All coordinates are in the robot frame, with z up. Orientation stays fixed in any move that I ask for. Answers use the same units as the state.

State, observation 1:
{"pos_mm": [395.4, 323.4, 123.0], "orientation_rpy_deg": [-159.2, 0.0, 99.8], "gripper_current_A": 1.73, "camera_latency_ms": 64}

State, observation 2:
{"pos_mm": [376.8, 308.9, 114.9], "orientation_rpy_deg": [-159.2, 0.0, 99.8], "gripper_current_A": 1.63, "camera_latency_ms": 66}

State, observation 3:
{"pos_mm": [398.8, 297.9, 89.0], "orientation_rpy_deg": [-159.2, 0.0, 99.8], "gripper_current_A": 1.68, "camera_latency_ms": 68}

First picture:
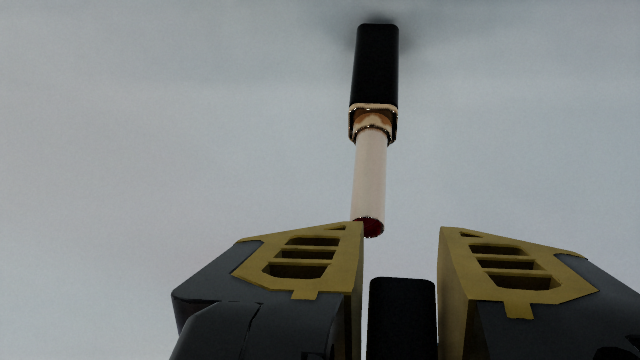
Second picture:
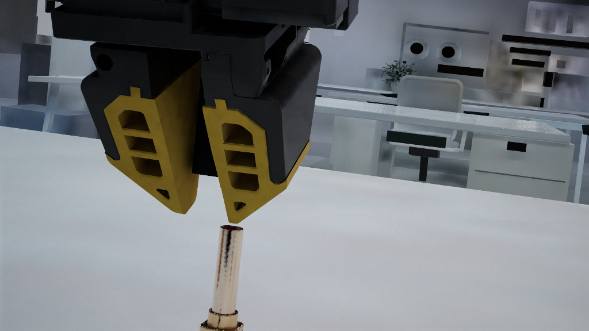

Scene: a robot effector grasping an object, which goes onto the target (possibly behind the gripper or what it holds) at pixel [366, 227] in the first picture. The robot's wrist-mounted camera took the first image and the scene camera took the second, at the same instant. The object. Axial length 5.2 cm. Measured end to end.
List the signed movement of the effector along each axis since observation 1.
[3.4, -25.5, -34.0]
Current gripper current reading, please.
1.68 A
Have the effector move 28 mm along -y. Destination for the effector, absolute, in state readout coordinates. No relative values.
[398.8, 269.9, 89.0]
